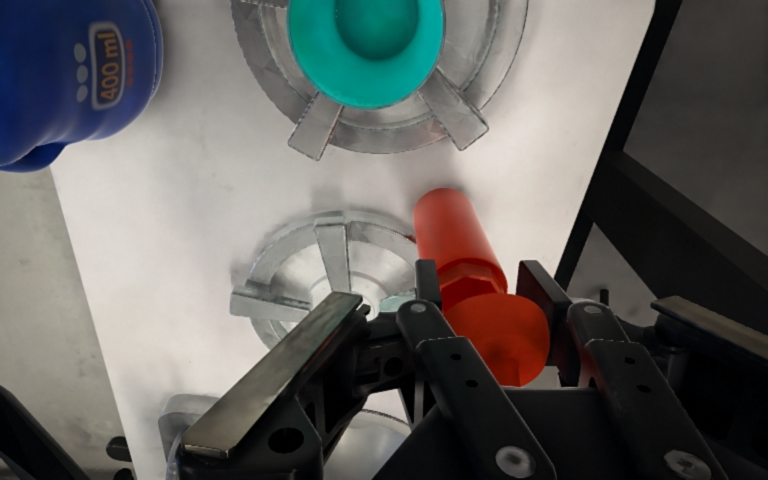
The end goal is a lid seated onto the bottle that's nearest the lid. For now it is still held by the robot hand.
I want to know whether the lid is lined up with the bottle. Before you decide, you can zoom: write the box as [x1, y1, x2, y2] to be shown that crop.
[380, 190, 660, 470]
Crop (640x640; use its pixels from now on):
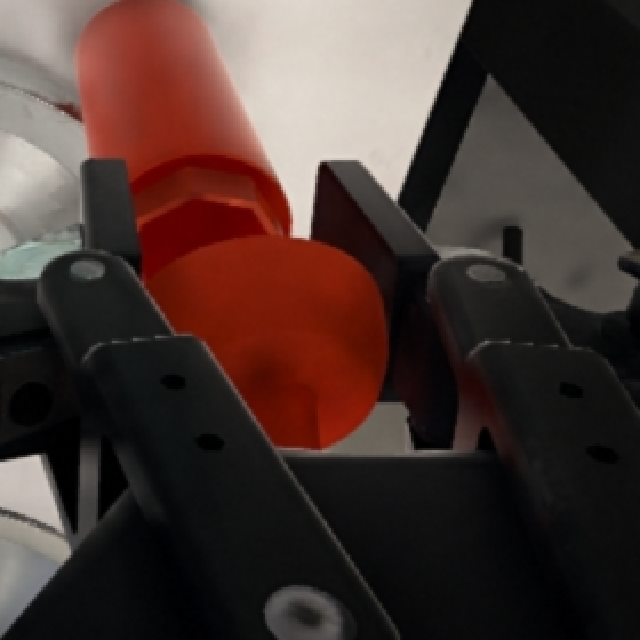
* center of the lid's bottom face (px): (250, 325)
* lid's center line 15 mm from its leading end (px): (271, 417)
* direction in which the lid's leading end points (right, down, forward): [0.01, -0.61, 0.79]
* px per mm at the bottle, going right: 5.8
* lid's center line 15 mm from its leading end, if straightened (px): (270, 407)
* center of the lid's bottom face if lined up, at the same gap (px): (232, 408)
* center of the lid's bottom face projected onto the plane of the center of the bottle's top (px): (215, 185)

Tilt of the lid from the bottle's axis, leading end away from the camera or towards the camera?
towards

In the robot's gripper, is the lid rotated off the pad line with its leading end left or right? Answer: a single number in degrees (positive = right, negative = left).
0

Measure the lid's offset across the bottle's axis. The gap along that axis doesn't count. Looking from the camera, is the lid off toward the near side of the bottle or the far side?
Near side

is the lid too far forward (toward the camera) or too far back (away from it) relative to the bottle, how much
too far forward, 15.0 mm
